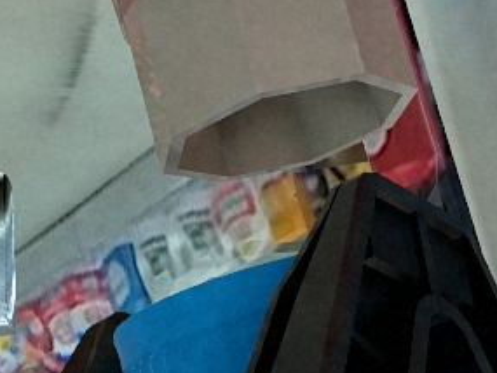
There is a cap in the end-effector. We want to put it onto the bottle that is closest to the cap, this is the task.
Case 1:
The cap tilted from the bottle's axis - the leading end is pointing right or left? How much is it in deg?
0.3° right
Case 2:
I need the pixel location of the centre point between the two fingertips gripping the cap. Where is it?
(280, 297)
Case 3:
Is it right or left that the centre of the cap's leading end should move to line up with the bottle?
Right
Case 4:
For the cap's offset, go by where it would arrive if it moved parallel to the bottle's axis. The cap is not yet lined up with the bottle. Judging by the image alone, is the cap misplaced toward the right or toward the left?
Toward the left
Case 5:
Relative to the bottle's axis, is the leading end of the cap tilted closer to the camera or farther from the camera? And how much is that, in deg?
0.2° farther
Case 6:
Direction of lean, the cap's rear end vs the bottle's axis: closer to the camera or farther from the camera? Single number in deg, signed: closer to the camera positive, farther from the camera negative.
0.2
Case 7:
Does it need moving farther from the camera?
Yes.
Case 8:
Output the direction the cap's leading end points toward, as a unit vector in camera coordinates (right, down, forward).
[-0.24, -0.95, 0.20]
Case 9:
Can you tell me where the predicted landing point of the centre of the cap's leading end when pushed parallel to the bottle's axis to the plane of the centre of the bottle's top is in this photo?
(237, 134)
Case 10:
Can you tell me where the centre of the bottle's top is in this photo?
(287, 132)
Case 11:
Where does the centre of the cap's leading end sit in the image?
(282, 297)
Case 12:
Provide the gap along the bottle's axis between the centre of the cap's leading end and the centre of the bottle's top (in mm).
16
